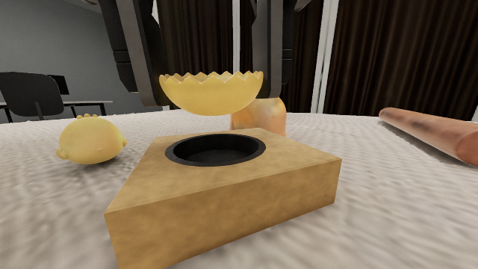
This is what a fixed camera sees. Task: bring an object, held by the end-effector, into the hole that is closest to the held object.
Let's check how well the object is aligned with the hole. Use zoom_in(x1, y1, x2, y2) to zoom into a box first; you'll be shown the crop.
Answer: zoom_in(130, 50, 280, 200)
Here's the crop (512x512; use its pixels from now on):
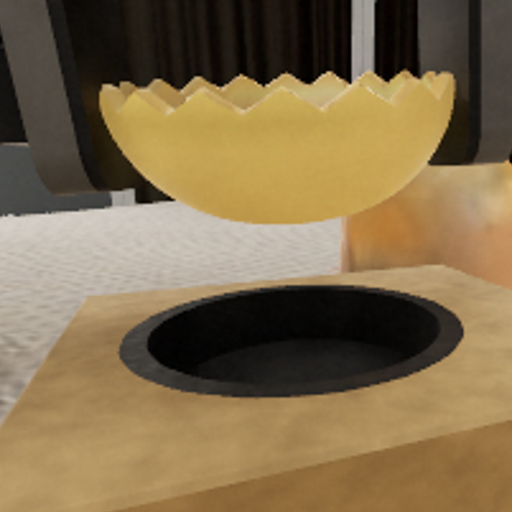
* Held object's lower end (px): (296, 207)
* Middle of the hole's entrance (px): (299, 323)
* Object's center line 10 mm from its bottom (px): (290, 141)
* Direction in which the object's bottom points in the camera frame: [0.03, 0.90, 0.43]
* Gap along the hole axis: 19 mm
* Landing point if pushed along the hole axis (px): (302, 321)
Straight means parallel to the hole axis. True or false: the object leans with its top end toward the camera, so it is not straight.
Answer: True
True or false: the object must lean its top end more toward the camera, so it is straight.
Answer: False
